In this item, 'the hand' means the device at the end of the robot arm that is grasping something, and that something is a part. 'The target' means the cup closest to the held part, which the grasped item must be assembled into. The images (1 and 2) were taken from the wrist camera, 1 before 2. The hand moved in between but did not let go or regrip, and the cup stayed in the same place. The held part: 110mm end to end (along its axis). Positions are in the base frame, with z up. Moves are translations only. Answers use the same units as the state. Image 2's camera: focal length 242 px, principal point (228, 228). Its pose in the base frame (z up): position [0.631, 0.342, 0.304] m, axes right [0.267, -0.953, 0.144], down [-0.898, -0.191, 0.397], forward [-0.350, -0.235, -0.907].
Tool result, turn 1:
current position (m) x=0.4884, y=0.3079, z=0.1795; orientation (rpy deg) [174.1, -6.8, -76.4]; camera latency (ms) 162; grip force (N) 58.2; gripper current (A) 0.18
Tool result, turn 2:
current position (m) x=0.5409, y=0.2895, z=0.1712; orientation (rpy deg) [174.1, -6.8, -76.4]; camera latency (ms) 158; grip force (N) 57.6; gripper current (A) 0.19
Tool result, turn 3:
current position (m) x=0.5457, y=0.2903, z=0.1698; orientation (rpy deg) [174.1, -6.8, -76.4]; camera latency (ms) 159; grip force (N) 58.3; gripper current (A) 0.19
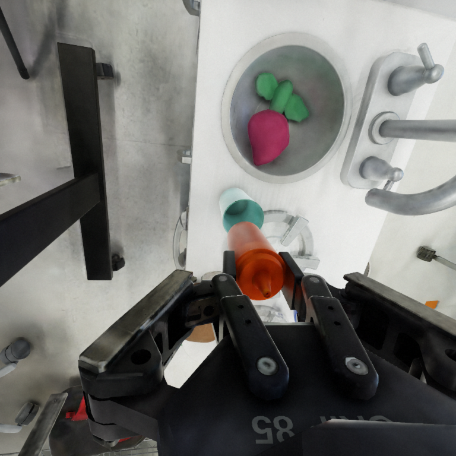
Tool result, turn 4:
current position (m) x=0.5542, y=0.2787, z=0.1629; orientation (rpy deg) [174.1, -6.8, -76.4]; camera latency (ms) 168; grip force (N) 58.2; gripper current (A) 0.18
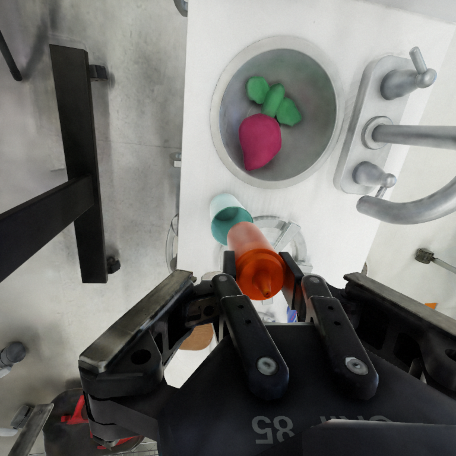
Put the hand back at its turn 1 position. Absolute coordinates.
x=0.4884, y=0.3079, z=0.1795

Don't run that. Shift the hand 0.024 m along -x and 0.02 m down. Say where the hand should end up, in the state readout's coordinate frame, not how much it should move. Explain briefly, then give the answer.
Now at x=0.5542, y=0.2787, z=0.1629
Move by x=-0.0240, y=0.0000, z=-0.0200
x: 0.5542 - 0.0240 = 0.5302
y: 0.2787 + 0.0000 = 0.2787
z: 0.1629 - 0.0200 = 0.1429
Answer: x=0.5302, y=0.2787, z=0.1429

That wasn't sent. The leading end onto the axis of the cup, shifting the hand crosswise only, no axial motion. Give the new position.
x=0.5508, y=0.2842, z=0.1629

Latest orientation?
[174.1, -6.8, -76.4]
